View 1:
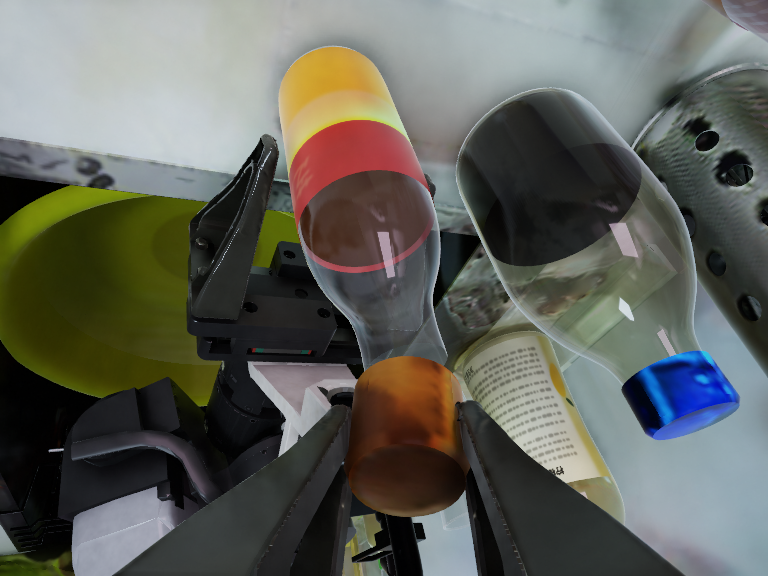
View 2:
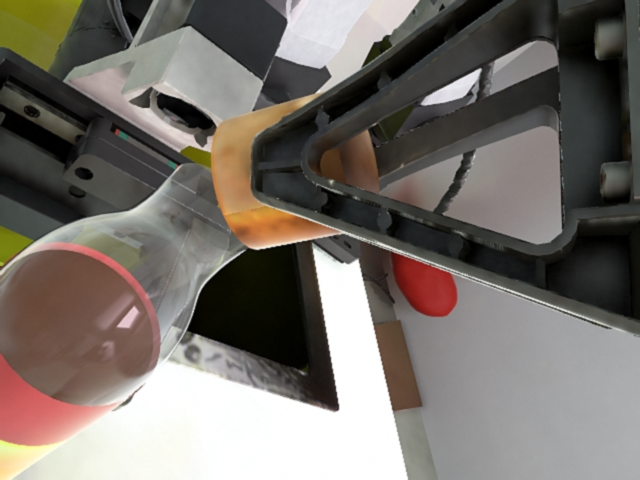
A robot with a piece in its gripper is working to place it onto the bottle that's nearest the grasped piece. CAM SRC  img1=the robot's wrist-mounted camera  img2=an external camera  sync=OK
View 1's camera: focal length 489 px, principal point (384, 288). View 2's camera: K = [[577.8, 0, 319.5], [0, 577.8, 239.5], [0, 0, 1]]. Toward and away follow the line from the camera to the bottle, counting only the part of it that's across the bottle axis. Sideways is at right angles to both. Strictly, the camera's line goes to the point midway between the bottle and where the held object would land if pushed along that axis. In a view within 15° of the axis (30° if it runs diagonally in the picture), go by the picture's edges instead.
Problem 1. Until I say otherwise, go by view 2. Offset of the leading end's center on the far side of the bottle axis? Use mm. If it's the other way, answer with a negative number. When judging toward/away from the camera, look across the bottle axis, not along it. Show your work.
View 2: leading end at (247, 184), bottle at (215, 206)
View 1: leading end at (407, 397), bottle at (406, 366)
Let g be the gap along the axis, d the offset away from view 2's camera, and s the offset downward in view 2
s ≈ 1.0 mm
In view 2 it looks 9.3 mm out along the axis: 0.83 g + 0.56 d = 9.3
In view 1 it looks -2.2 mm across the axis (right is positive): -0.9 d - 0.43 s = -2.2
Solving: g = 9.9 mm, d = 2.0 mm
So: 2.0

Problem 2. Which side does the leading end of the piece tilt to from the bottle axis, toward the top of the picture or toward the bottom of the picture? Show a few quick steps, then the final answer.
Leading end at (247, 184)
20 mm back along its center line: (324, 166)
If it were straight, that would be at (305, 133)
The difference has a component of 36.6 px toward the bottom of the picture
At about 4.44 px/mm, that's 36.6 / 4.44 = 8.2 mm
Its tail end leans asin(8.2 / 20) = 24° that way, so its leading end points toward the top of the picture
So: Up

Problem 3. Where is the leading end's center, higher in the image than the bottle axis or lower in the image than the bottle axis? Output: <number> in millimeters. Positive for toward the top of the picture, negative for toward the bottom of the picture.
-1.0
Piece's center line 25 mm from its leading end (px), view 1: (407, 470)
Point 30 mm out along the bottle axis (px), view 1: (433, 462)
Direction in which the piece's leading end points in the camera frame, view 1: [0.05, -0.54, 0.84]
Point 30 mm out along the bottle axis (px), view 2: (300, 132)
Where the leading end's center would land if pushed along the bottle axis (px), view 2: (221, 206)
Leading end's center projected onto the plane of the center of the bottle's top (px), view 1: (399, 368)
